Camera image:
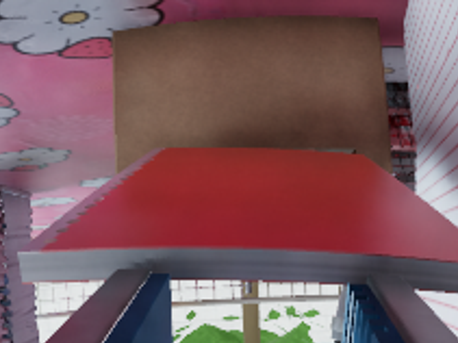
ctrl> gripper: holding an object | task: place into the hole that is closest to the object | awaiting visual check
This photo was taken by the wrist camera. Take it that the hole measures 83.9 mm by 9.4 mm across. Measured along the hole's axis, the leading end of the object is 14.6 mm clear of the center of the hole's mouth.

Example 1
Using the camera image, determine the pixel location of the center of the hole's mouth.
[254, 161]

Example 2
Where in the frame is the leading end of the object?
[258, 155]

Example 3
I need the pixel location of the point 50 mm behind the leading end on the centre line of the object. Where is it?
[259, 177]

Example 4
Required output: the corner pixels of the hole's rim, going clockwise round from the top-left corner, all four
[152, 158], [355, 148], [356, 170], [153, 180]

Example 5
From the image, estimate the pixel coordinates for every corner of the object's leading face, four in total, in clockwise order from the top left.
[154, 148], [363, 154], [361, 168], [154, 162]

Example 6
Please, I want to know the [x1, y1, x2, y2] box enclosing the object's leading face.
[154, 148, 363, 168]

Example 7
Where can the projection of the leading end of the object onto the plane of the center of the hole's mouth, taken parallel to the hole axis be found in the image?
[258, 162]

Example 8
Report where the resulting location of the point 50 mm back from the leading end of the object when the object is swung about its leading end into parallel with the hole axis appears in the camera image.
[260, 120]

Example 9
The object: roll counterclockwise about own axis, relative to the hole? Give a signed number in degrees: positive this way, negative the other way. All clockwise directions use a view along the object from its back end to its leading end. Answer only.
-5

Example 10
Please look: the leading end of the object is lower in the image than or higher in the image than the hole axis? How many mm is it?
lower, 0.5 mm

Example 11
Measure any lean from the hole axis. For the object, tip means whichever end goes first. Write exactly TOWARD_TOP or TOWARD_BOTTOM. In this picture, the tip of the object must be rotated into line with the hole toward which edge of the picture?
TOWARD_BOTTOM

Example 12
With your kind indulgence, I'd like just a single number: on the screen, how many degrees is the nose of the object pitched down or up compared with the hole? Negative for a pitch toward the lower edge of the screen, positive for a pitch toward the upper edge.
+20°

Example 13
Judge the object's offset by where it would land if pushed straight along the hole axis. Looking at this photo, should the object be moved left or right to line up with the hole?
It should be moved left.

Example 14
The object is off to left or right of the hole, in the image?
Right
